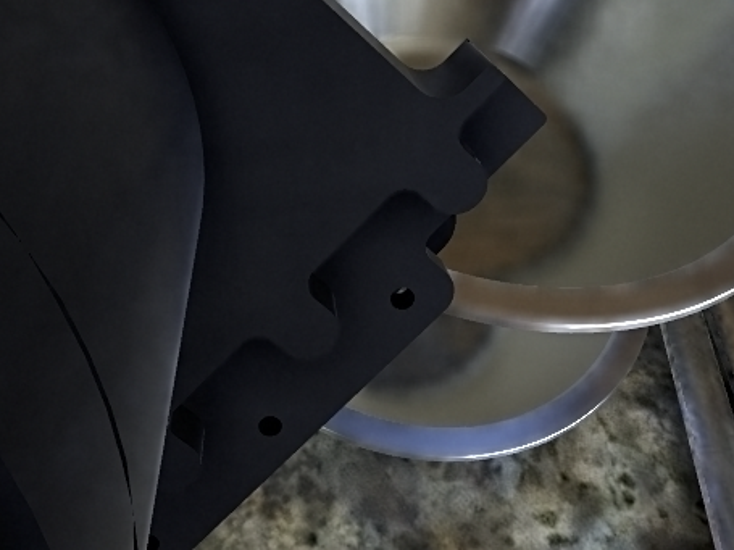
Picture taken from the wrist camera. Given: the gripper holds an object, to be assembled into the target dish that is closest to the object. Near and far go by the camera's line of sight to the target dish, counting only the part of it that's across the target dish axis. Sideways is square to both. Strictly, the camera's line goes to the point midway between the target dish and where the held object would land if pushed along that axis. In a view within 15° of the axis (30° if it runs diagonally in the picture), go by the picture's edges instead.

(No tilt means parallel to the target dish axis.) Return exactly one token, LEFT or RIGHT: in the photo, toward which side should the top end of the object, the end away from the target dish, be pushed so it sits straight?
RIGHT
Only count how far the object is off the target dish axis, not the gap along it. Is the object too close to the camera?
Yes.
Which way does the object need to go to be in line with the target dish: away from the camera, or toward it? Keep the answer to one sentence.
It needs to go away from the camera.
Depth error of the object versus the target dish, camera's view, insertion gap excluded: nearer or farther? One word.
nearer
